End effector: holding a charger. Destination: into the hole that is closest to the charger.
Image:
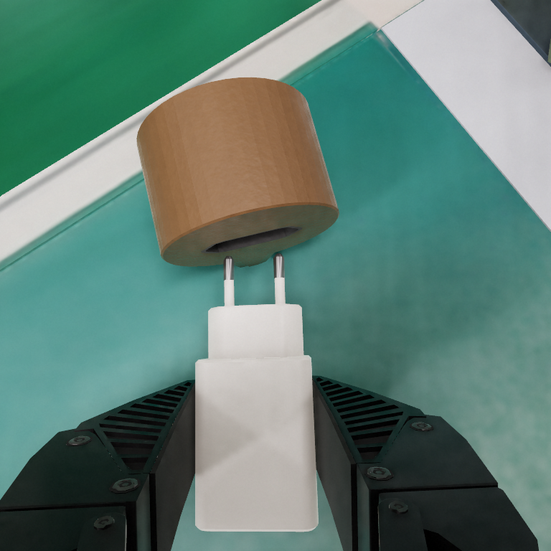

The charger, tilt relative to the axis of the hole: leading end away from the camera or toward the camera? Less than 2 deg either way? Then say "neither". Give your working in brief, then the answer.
If it were straight, the charger would be seen about 78° from end-on
It's seen about 78° from end-on
Its rear end leans 78 - 78 = 0°
Final answer: neither
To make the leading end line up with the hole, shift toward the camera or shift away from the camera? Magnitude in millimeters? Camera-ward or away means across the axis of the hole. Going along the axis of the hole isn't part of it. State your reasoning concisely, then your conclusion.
Leading end at (253, 255), hole at (252, 240)
Gap along the axis ≈ 4.9 mm
Pushed straight in, it lands at (250, 242)
Its miss has a component of 1.9 px away from the camera
Scale that way ≈ 0.66 px/mm
Offset = 1.9 / 0.66 = 2.9 mm
Final answer: Toward, 2.9 mm
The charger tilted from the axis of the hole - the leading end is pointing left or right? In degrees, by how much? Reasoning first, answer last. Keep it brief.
Leading end at (253, 255)
50 mm back along its center line: (256, 395)
If it were straight, that would be at (287, 390)
The difference has a component of 31.0 px left
At about 2.86 px/mm, that's 31.0 / 2.86 = 10.8 mm
Its rear end leans asin(10.8 / 50) = 12° that way, so its leading end points right
Final answer: Right, 12 deg
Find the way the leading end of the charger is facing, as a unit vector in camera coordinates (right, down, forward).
[-0.03, -0.99, 0.17]
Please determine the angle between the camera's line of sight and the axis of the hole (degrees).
76 deg
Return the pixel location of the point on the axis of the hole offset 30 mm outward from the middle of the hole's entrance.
(272, 320)
